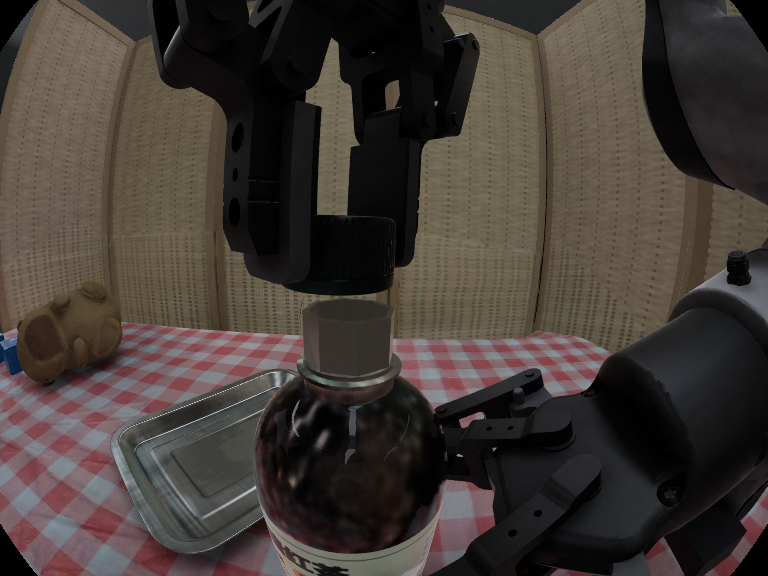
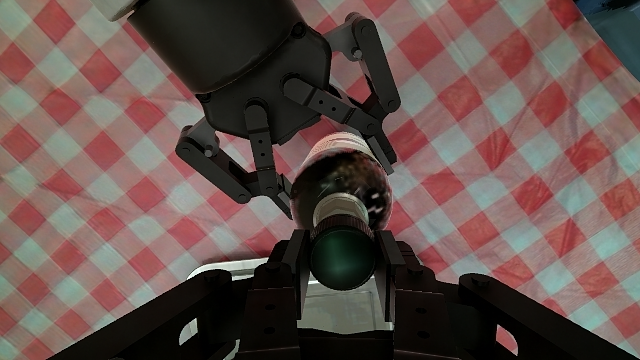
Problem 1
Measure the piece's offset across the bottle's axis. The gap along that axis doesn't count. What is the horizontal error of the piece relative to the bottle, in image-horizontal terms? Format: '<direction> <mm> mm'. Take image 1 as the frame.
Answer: left 3.3 mm
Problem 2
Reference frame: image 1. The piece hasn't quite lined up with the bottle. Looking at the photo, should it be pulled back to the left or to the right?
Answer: It should be pulled back to the right.
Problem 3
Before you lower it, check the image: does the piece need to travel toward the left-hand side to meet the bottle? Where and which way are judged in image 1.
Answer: No
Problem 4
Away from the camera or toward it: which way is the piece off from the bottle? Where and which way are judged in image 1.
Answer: away
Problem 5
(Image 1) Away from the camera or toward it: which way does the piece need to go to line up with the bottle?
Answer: toward
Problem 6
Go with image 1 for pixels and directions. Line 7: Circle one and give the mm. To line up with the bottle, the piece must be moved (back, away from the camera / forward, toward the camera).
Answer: Forward, toward the camera, 2.8 mm
